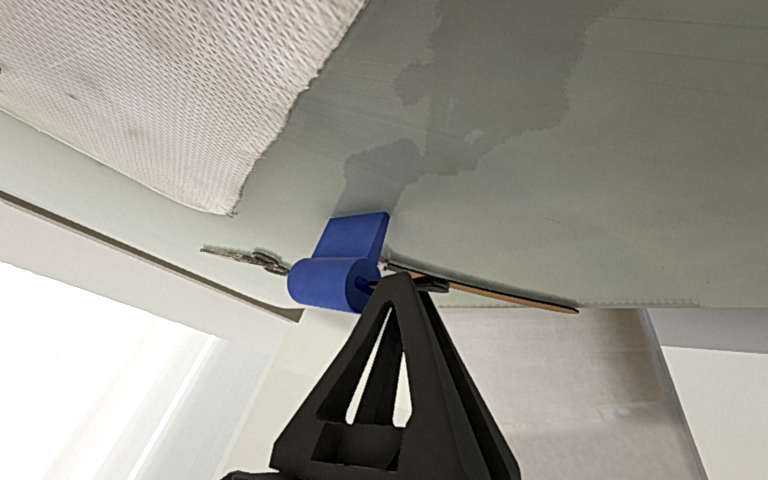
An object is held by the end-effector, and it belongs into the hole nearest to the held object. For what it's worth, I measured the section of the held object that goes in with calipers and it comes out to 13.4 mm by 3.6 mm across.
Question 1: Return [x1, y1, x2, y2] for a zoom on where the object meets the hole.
[310, 210, 460, 360]
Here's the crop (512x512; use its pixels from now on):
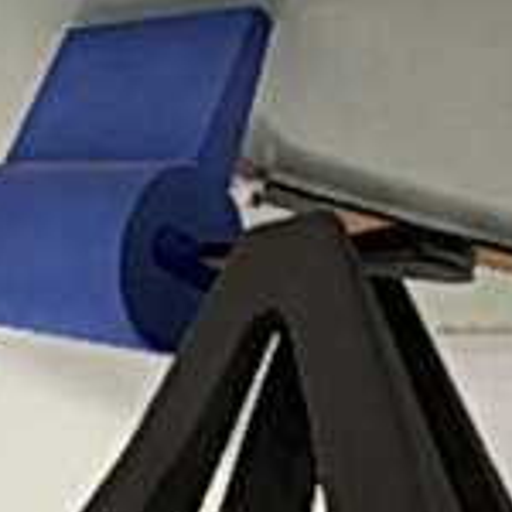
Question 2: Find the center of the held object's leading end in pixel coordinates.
(218, 259)
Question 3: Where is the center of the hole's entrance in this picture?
(187, 259)
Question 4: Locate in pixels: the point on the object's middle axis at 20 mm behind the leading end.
(329, 257)
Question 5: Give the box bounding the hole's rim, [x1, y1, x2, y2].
[151, 222, 220, 294]
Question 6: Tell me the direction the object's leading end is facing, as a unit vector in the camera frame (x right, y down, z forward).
[-0.79, 0.12, 0.60]
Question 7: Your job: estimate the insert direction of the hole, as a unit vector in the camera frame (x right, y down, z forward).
[-0.78, 0.04, 0.62]
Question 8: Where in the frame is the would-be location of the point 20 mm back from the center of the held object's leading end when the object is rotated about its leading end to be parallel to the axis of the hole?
(328, 269)
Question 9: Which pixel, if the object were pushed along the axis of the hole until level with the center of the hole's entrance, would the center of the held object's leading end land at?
(209, 259)
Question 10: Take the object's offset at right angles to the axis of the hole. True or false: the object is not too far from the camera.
False
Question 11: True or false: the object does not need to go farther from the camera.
True
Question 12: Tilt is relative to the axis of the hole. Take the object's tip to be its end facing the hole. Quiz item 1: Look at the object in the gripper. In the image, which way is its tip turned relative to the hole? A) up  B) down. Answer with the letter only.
B
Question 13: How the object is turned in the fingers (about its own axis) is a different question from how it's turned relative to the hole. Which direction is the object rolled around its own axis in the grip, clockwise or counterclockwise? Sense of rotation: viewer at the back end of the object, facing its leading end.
Counterclockwise
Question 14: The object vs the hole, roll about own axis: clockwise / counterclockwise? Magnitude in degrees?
Counterclockwise, 7°
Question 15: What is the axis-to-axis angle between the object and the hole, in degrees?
5°
